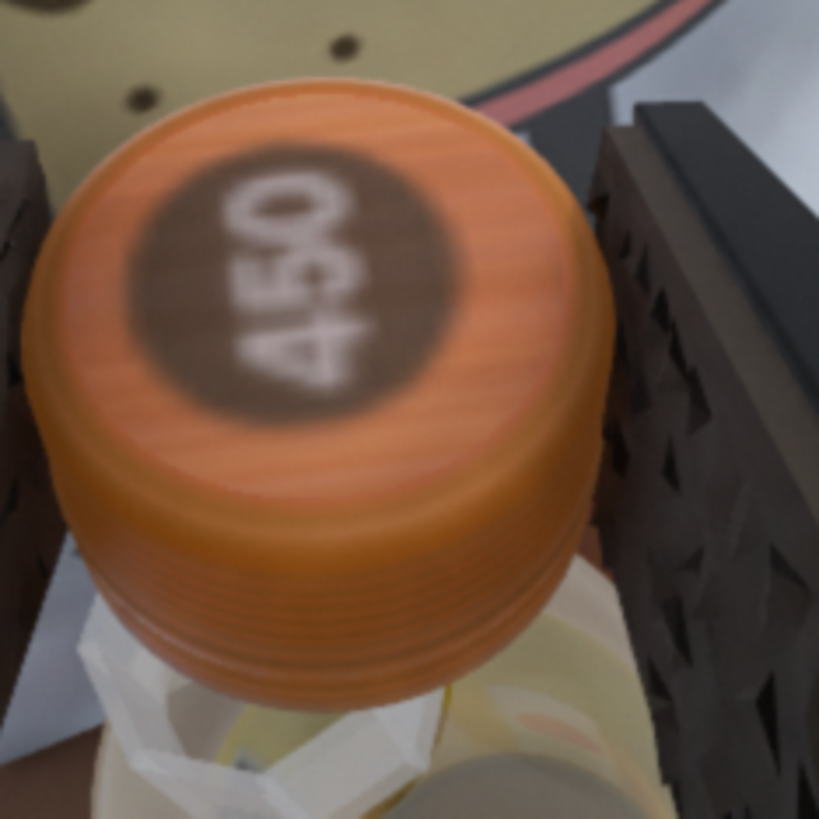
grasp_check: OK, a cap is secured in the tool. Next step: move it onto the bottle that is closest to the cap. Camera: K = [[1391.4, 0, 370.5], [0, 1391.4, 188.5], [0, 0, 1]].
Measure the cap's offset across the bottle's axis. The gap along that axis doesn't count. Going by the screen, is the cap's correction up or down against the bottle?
The correction is down on the screen.
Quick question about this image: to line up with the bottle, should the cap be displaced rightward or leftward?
It should be displaced leftward.
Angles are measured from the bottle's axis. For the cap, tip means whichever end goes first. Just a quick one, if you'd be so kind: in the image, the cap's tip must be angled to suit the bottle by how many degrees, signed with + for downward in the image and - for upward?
-2.5°
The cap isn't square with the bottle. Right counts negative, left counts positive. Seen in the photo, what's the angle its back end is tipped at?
-11.3°
